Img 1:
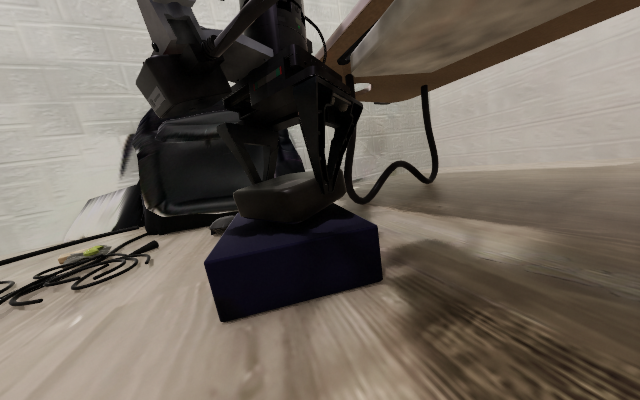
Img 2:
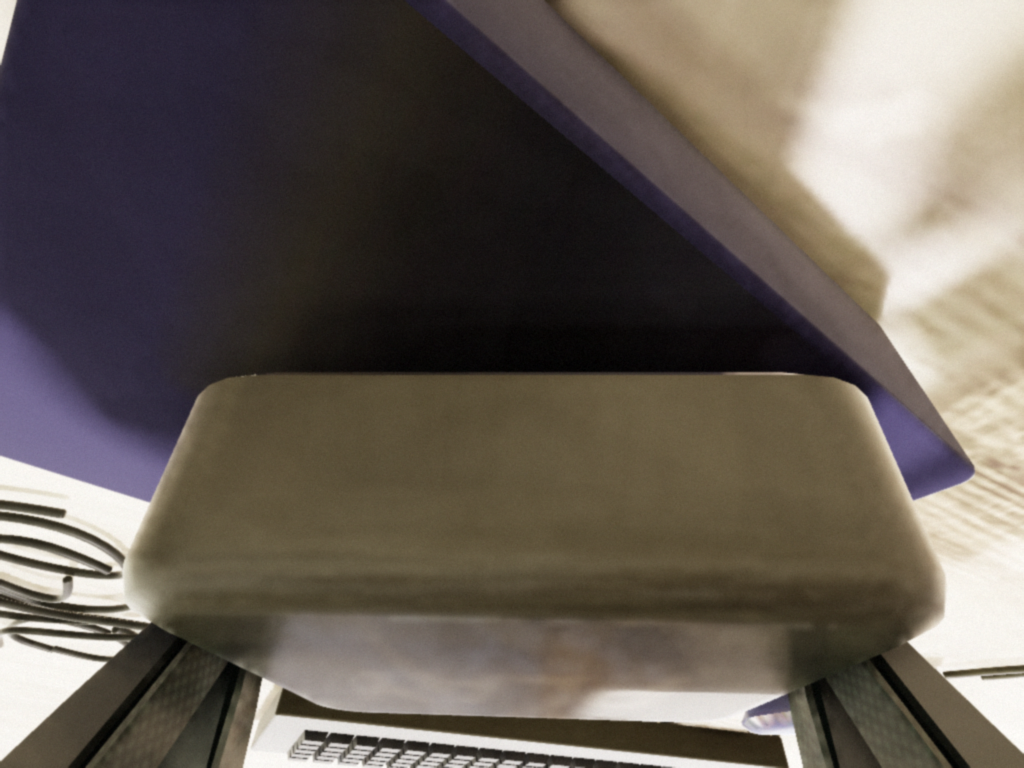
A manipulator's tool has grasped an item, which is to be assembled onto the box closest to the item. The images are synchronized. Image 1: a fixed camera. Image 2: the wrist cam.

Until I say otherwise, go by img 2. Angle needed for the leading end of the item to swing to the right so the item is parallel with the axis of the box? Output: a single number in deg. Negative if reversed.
1

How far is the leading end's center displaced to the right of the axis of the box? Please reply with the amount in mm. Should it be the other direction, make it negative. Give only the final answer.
17.3

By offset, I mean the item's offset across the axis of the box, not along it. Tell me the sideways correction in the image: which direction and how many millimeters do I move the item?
Left, 17.3 mm

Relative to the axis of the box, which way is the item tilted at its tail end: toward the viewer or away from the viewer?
away

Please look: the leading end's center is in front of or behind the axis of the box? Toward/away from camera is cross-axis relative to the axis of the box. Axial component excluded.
in front

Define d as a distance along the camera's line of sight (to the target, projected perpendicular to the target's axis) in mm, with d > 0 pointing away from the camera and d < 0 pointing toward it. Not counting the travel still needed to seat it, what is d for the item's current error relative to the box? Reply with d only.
-3.4
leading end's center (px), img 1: (295, 206)
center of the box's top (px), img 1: (284, 216)
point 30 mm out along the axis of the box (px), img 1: (279, 189)
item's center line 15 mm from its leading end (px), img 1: (291, 192)
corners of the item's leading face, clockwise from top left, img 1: (239, 219), (292, 195), (348, 194), (299, 226)
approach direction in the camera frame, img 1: [0.15, 0.97, 0.18]
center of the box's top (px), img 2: (438, 453)
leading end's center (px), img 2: (525, 503)
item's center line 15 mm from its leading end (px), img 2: (524, 588)
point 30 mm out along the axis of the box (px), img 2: (412, 605)
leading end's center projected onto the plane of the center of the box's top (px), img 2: (527, 451)
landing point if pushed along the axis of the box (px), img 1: (297, 217)

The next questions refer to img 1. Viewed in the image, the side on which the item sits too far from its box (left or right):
Right

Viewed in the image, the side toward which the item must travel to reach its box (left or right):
Left
